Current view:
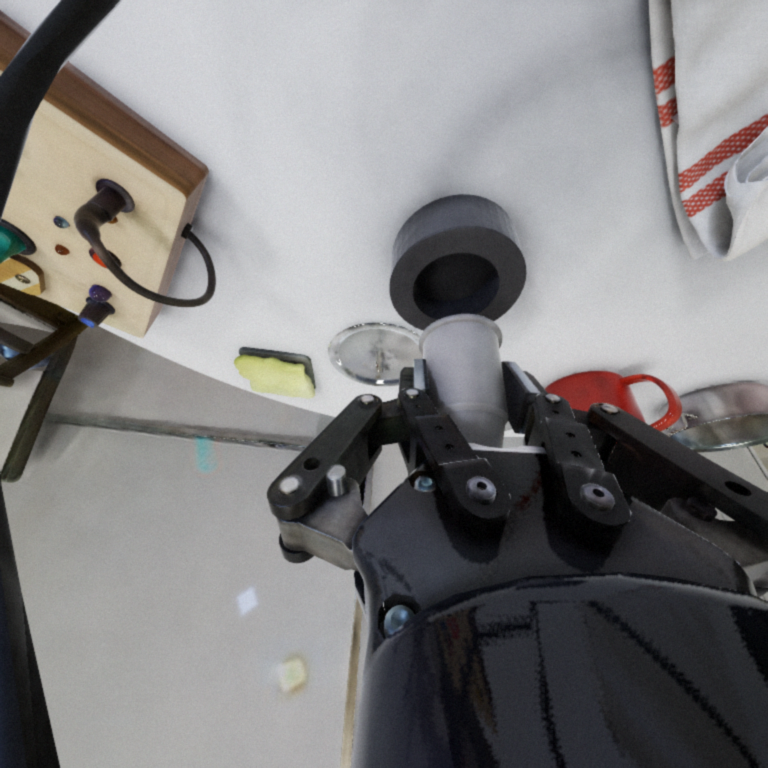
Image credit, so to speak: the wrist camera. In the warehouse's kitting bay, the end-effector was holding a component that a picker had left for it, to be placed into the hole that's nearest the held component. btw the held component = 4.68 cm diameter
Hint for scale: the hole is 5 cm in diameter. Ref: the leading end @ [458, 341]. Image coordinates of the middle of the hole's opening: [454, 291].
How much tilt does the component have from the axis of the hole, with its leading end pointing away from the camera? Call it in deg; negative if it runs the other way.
-1
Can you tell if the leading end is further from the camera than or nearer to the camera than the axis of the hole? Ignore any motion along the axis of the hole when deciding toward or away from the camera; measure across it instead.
Further
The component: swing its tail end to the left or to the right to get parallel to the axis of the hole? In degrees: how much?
0°
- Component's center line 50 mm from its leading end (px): [465, 419]
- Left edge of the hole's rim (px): [413, 298]
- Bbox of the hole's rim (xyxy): [412, 253, 499, 320]
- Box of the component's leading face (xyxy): [419, 312, 501, 364]
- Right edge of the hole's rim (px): [499, 283]
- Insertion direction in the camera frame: [0.06, -0.85, 0.53]
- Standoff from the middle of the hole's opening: 27.8 mm
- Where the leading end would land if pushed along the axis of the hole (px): [455, 307]
